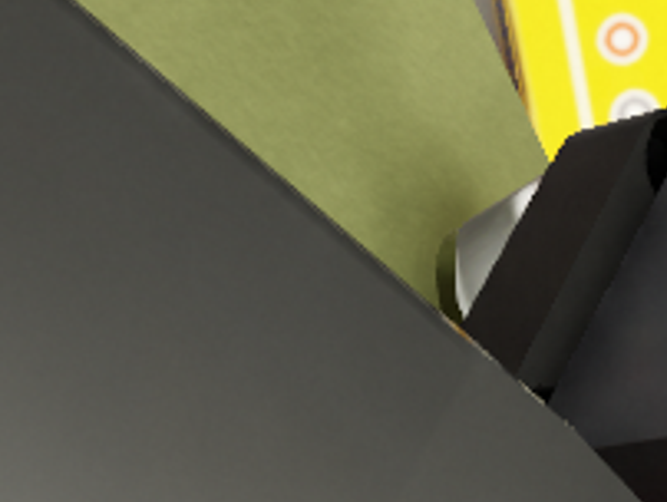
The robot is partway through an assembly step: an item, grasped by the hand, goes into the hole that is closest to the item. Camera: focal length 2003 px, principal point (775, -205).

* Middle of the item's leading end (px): (483, 314)
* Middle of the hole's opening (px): (497, 310)
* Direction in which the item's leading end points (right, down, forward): [-0.84, 0.53, 0.14]
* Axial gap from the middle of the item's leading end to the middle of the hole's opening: 0.8 mm
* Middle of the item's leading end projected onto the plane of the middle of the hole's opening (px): (476, 318)
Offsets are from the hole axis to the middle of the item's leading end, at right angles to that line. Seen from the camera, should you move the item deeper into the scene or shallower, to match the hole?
Deeper
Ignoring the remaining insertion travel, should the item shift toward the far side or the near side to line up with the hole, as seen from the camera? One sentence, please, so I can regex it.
It should shift toward the far side.
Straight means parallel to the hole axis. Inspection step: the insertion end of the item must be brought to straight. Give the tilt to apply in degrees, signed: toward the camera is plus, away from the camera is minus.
-11°
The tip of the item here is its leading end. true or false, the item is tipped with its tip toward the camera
true
